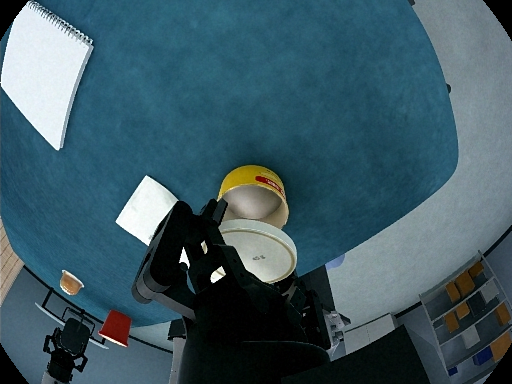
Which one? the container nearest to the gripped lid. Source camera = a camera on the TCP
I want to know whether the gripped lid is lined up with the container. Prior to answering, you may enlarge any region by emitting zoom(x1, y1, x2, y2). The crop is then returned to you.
zoom(160, 160, 310, 310)
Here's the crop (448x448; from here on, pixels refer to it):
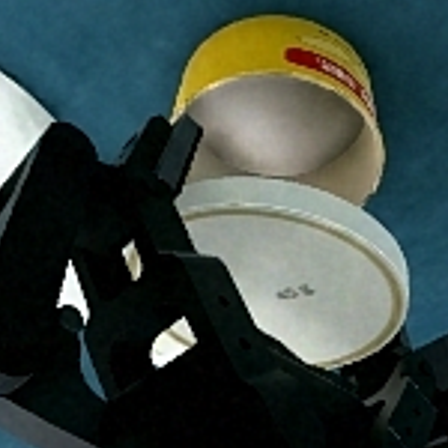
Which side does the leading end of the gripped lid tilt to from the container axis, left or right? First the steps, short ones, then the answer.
Leading end at (266, 277)
10 mm back along its center line: (261, 307)
If it were straight, that would be at (264, 307)
The difference has a component of 3.8 px left
At about 3.88 px/mm, that's 3.8 / 3.88 = 1.0 mm
Its rear end leans asin(1.0 / 10) = 6° that way, so its leading end points right
So: right
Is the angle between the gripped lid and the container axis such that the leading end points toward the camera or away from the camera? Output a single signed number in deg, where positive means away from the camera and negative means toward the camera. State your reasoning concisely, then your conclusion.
If it were straight, the gripped lid would be seen about 52° from end-on
It's seen about 54° from end-on
Its rear end leans 54 - 52 = 2° away from the camera, so its leading end points toward the camera
So: -2
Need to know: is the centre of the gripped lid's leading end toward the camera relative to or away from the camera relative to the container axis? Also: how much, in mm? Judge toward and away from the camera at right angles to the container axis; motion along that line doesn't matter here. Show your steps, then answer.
Leading end at (266, 277), container at (272, 165)
Gap along the axis ≈ 44.6 mm
Pushed straight on, it lands at (271, 169)
Its miss has a component of 3.2 px away from the camera
Scale that way ≈ 2.33 px/mm
Offset = 3.2 / 2.33 = 1.4 mm
So: 1.4 mm away
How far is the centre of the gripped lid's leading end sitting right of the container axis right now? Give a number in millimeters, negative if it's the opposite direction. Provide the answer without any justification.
-0.2
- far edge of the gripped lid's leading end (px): (263, 346)
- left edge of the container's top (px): (161, 159)
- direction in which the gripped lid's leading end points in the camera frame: [0.11, -0.58, 0.80]
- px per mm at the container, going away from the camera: 2.3
